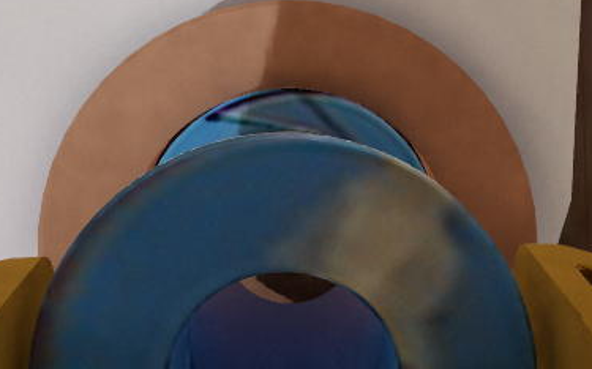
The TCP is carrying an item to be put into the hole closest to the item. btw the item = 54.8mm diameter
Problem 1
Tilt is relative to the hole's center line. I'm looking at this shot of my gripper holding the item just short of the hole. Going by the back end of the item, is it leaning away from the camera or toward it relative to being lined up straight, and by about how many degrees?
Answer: Toward the camera, 2°

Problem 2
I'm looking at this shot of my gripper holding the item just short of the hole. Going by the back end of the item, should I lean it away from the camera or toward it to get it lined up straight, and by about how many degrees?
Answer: Away from the camera, 2°

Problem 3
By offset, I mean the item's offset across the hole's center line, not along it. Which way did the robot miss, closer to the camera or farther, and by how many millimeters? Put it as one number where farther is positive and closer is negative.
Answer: -3.3 mm
